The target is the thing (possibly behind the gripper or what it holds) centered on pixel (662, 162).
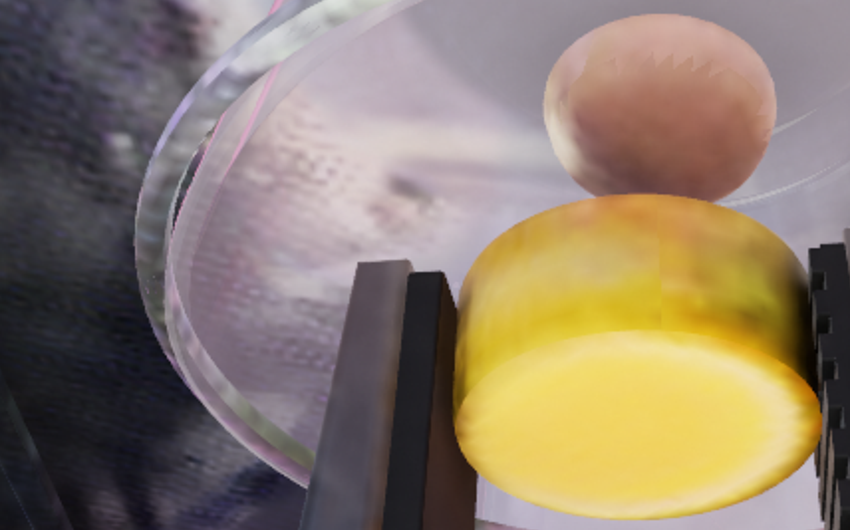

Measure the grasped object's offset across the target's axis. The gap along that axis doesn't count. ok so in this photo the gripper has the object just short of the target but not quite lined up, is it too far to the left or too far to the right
too far to the left

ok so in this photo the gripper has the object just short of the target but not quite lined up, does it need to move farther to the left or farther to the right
farther to the right

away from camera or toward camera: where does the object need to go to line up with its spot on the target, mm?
away from camera, 2 mm
